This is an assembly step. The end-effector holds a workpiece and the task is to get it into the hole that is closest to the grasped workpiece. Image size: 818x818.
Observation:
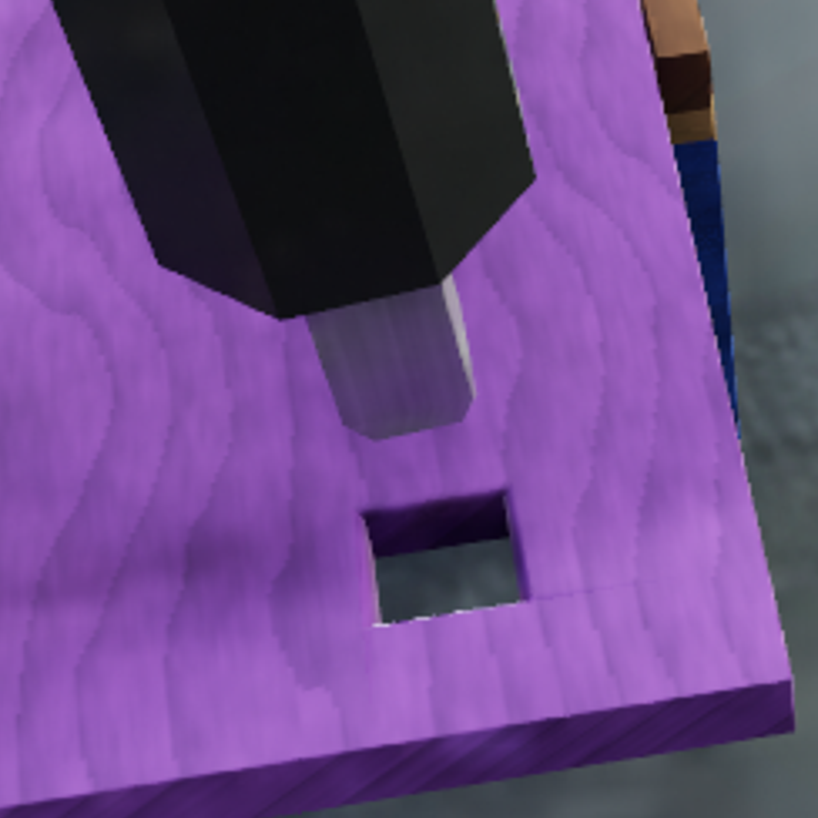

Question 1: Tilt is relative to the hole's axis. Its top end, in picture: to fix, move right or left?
right

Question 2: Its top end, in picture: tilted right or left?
left

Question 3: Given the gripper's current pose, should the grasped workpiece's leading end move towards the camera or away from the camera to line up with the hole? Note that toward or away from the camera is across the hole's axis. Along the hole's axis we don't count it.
Towards

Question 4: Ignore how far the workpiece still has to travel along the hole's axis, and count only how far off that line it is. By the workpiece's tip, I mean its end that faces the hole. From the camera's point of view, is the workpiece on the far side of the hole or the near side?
The far side

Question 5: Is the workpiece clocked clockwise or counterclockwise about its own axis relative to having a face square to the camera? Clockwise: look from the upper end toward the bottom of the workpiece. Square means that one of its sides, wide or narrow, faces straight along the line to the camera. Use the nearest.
Clockwise

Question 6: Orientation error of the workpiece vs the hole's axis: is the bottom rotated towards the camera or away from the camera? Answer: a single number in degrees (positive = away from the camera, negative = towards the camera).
3

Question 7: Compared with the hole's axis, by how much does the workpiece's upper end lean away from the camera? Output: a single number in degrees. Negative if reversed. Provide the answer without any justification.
-3

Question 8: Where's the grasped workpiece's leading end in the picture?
(413,398)

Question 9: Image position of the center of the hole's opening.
(439,551)

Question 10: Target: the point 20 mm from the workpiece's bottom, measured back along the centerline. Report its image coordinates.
(353,211)

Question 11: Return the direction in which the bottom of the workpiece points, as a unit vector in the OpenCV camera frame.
[0.13, 0.58, 0.81]

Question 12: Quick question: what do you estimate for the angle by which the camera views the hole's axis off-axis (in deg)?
42

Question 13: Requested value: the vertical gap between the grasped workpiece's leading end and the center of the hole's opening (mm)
12.2

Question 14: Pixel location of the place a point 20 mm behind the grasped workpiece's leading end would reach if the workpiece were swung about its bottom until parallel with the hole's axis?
(372,196)

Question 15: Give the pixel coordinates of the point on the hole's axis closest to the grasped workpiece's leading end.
(417,442)
